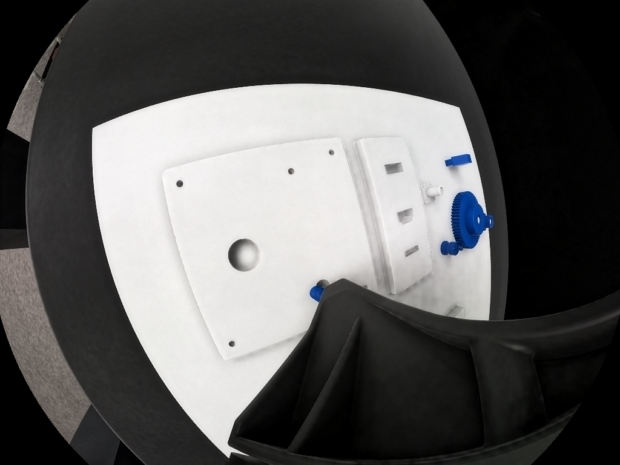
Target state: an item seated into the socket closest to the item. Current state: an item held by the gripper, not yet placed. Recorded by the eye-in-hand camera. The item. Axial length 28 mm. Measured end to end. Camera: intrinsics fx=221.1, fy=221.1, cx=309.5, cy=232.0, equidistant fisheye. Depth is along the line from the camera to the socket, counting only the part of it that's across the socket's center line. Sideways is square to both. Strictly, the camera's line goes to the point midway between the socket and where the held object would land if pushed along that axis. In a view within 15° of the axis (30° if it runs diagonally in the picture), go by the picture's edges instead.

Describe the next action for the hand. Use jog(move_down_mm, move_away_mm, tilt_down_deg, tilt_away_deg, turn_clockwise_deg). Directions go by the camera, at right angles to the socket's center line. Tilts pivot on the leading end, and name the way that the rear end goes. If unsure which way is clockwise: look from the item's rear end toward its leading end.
jog(-4.7, 3.8, -1, -1, 0)
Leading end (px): (315, 292)
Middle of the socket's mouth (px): (323, 286)
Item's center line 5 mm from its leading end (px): (319, 294)
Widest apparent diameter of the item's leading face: 14 px
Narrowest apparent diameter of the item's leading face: 12 px
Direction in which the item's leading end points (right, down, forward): [-0.39, -0.01, 0.92]
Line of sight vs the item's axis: 29 degrees
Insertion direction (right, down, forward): [-0.39, 0.00, 0.92]
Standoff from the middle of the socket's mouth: 2.5 mm
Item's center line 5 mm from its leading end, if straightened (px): (319, 294)
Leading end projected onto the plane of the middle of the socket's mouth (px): (314, 291)
